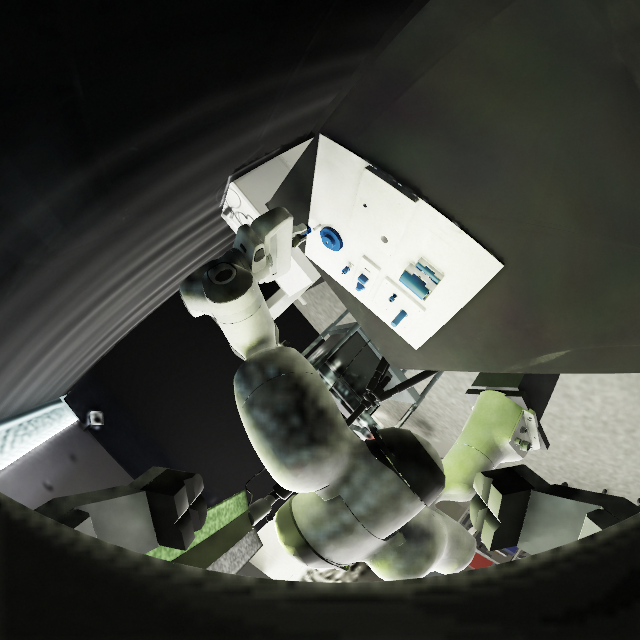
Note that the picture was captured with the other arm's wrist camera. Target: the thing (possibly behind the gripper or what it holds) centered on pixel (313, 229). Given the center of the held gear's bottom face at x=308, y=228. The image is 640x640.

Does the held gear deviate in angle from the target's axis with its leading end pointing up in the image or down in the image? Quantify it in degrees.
Hard to tell from this view: somewhere between 4° down and 32° down. A closer look or another angle would help.

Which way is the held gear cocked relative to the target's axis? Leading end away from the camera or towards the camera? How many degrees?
Hard to tell from this view: probably between 14° towards and 15° away. A closer look or another angle would help.

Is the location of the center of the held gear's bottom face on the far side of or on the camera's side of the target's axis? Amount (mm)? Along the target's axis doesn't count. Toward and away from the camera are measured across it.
Unclear from this view: somewhere between 13.0 mm to the camera's side and 6.0 mm to the far side. I'd look again from closer, or from another side.
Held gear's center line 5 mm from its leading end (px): x=307, y=229
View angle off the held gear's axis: 64°

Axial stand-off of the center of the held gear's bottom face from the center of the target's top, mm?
Hard to tell at this size: roughly 0 to 47 mm. A closer look would help.
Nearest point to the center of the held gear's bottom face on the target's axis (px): x=311, y=231
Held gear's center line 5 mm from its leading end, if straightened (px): x=307, y=229
